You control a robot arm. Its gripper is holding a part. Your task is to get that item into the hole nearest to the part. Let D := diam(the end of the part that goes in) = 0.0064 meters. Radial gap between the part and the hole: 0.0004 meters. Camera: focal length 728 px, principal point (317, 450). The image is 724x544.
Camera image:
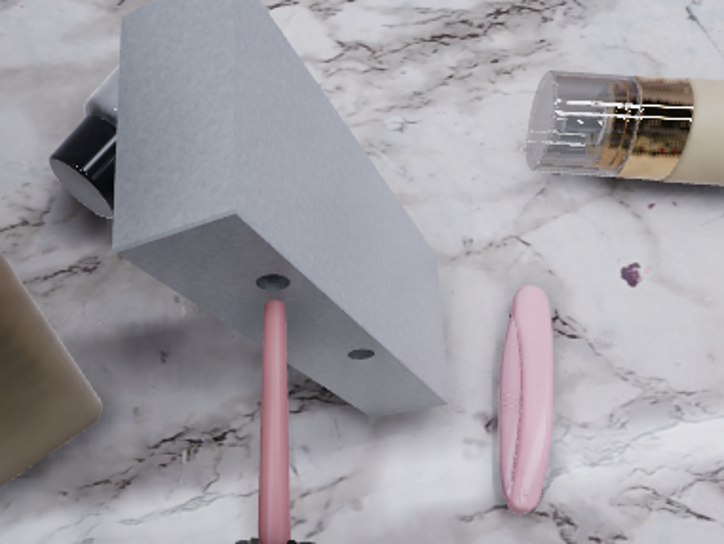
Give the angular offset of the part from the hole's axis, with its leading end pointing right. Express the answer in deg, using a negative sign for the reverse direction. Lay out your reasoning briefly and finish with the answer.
Leading end at (274, 302)
30 mm back along its center line: (274, 437)
If it were straight, that would be at (277, 435)
The difference has a component of 3.3 px left
At about 4.79 px/mm, that's 3.3 / 4.79 = 0.7 mm
Its tail end leans asin(0.7 / 30) = 1° that way, so its leading end points right
So: 1
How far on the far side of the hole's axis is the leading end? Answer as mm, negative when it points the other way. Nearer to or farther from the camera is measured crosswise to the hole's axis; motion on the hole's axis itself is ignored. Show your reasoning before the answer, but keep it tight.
Leading end at (274, 302), hole at (273, 282)
Gap along the axis ≈ 1.5 mm
Pushed straight in, it lands at (274, 296)
Its miss has a component of 13.6 px farther from the camera
Scale that way ≈ 2.15 px/mm
Offset = 13.6 / 2.15 = 6.3 mm
So: 6.3
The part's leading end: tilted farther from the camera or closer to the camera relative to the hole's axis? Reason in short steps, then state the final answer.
If it were straight, the part would be seen about 64° from end-on
It's seen about 68° from end-on
Its tail end leans 68 - 64 = 4° farther from the camera, so its leading end points closer to the camera
So: Closer
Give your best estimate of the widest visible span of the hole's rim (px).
34 px
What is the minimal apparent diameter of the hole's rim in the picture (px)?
16 px
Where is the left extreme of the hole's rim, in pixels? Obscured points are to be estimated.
(255, 282)
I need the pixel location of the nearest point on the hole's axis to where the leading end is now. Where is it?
(273, 289)
